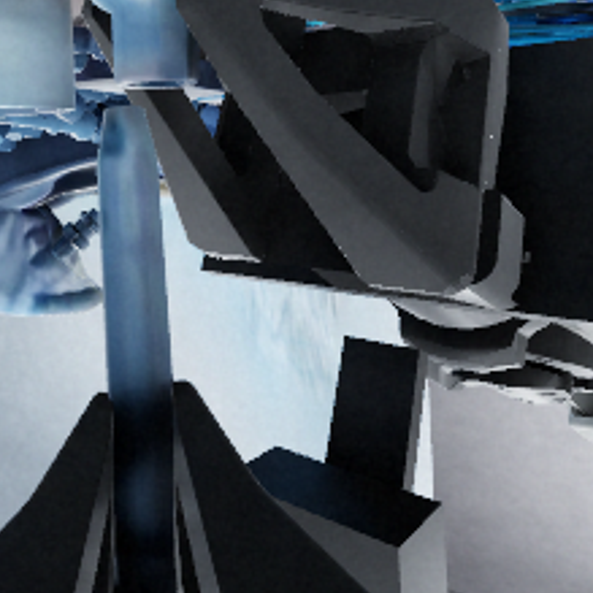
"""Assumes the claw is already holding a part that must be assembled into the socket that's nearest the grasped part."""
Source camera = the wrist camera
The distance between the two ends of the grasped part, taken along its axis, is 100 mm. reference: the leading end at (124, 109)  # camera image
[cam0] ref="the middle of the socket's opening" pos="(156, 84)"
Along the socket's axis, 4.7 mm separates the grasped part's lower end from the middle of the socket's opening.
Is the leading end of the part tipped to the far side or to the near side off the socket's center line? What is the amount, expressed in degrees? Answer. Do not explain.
6.5 degrees to the far side

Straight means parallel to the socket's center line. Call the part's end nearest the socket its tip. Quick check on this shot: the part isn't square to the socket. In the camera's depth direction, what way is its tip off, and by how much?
Away from the camera, 6.5°

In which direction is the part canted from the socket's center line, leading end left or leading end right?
left

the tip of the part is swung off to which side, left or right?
left

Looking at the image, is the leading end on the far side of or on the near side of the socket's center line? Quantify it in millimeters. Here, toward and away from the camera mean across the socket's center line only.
Hard to tell from this view: somewhere between 9.0 mm to the near side and 9.0 mm to the far side. I'd look again from closer, or from another side.

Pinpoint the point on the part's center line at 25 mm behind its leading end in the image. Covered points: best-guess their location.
(132, 258)

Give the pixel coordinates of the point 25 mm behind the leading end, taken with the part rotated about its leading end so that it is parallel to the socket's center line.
(128, 257)

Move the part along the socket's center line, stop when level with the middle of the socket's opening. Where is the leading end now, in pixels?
(123, 81)

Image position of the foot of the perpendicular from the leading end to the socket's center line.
(157, 110)
